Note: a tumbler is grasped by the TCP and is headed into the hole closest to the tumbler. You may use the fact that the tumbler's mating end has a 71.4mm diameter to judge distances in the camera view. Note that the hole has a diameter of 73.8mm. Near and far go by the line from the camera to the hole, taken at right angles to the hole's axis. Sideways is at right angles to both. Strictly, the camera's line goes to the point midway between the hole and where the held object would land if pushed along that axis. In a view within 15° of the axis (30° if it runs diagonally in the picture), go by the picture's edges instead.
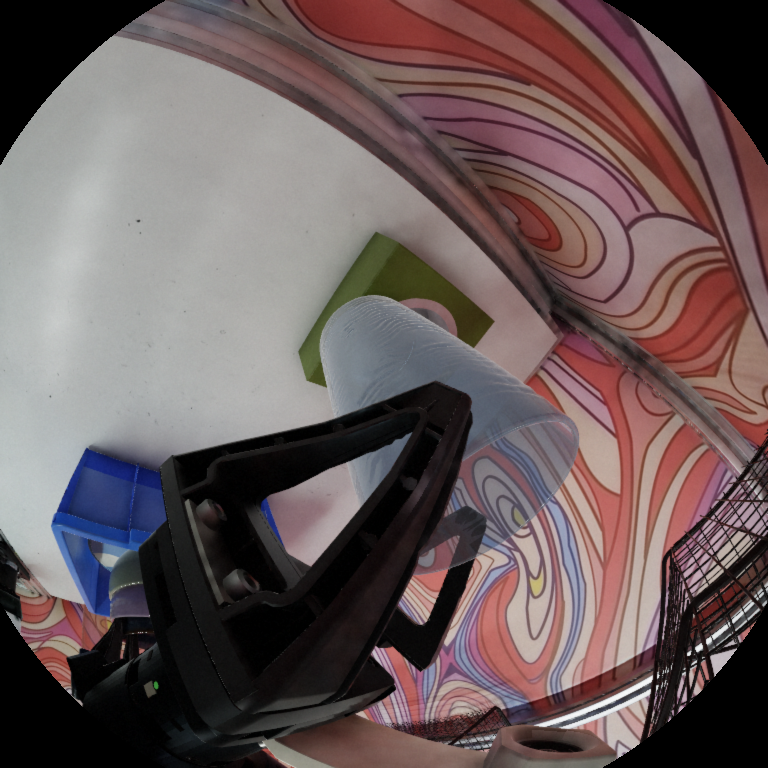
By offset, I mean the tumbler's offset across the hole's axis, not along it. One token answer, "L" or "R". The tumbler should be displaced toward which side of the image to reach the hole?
R
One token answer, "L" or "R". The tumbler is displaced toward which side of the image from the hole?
L
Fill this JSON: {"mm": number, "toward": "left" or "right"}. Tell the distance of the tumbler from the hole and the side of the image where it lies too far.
{"mm": 17.6, "toward": "left"}
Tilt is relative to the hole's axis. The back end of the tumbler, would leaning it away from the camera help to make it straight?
Yes
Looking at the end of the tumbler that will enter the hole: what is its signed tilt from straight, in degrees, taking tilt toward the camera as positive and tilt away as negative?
-6.7°
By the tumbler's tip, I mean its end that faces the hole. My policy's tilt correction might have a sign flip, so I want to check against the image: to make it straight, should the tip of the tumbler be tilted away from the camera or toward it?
The tip should be tilted toward the camera.
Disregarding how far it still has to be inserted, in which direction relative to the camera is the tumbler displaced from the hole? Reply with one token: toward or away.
toward
